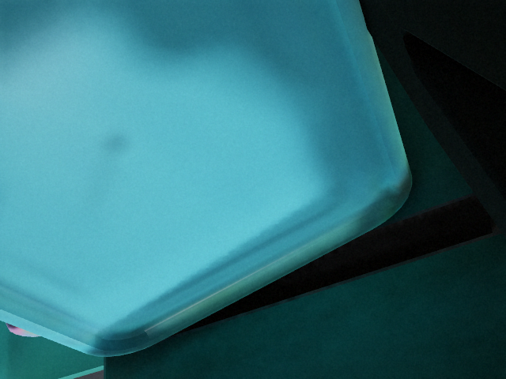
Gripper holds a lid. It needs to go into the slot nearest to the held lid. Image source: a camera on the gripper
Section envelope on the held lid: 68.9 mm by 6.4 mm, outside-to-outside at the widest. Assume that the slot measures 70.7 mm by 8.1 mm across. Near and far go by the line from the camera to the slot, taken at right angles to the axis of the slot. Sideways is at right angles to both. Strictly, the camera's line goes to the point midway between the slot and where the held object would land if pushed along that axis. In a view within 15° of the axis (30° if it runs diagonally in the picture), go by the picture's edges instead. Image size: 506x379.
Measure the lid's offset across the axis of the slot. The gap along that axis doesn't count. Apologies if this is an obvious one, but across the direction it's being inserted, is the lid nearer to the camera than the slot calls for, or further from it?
further
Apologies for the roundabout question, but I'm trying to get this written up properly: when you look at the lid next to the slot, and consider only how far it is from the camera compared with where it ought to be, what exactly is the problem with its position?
It's too far from the camera
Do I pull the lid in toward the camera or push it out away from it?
Pull it in toward the camera, 6.3 mm.
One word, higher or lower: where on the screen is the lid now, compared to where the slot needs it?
lower
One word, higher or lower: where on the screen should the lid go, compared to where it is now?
higher
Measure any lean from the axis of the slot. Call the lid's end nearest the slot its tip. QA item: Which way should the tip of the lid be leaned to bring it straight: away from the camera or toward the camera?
The tip should be leaned 4° toward the camera.
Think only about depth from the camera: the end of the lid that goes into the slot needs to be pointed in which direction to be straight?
Toward the camera
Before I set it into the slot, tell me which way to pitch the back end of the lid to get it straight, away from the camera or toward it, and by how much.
Away from the camera by 4°
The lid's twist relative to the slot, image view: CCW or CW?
CCW
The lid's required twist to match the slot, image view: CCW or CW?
CW
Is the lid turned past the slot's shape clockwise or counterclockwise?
counterclockwise
